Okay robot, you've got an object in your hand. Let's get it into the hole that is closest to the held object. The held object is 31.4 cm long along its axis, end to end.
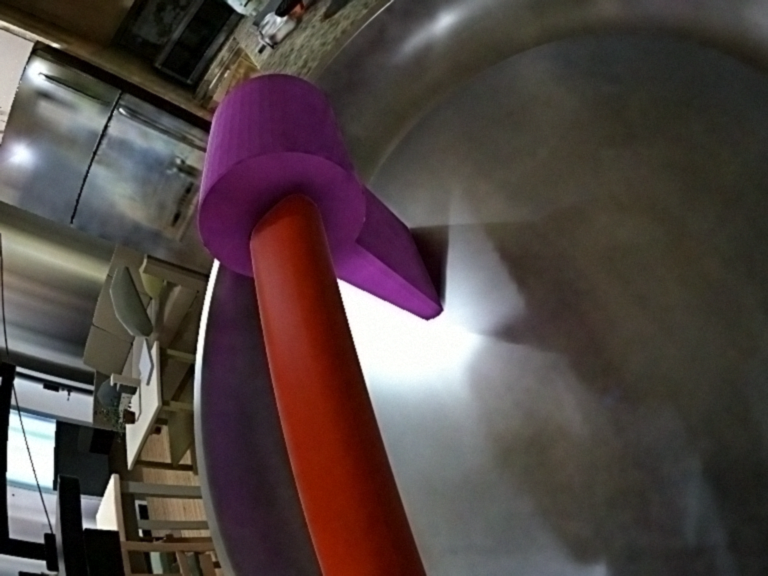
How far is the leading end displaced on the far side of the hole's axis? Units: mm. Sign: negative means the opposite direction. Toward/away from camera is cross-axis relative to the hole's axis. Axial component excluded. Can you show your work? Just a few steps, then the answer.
Leading end at [281, 210], hole at [282, 224]
Gap along the axis ≈ 0.6 mm
Pushed straight in, it lands at [280, 209]
Its miss has a component of 15.7 px closer to the camera
Scale that way ≈ 3.37 px/mm
Offset = 15.7 / 3.37 = 4.7 mm
Final answer: -4.7
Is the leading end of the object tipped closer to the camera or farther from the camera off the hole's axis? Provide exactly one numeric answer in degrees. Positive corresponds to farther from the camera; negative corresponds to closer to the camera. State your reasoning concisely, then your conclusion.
If it were straight, the object would be seen about 40° from end-on
It's seen about 42° from end-on
Its rear end leans 42 - 40 = 2° farther from the camera, so its leading end points closer to the camera
Final answer: -2
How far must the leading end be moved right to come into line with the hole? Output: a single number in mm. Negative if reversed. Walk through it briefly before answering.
Leading end at [281, 210], hole at [282, 224]
Gap along the axis ≈ 0.6 mm
Pushed straight in, it lands at [280, 209]
Its miss has a component of 0.3 px left
Scale that way ≈ 4.48 px/mm
Offset = 0.3 / 4.48 = 0.1 mm
Final answer: 0.1
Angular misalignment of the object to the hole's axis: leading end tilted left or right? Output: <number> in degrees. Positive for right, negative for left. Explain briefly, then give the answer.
Leading end at [281, 210]
50 mm back along its center line: [333, 444]
If it were straight, that would be at [320, 444]
The difference has a component of 12.7 px right
At about 6.87 px/mm, that's 12.7 / 6.87 = 1.8 mm
Its rear end leans asin(1.8 / 50) = 2° that way, so its leading end points left
Final answer: -2
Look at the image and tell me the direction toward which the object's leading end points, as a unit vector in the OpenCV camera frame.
[-0.30, -0.79, 0.54]
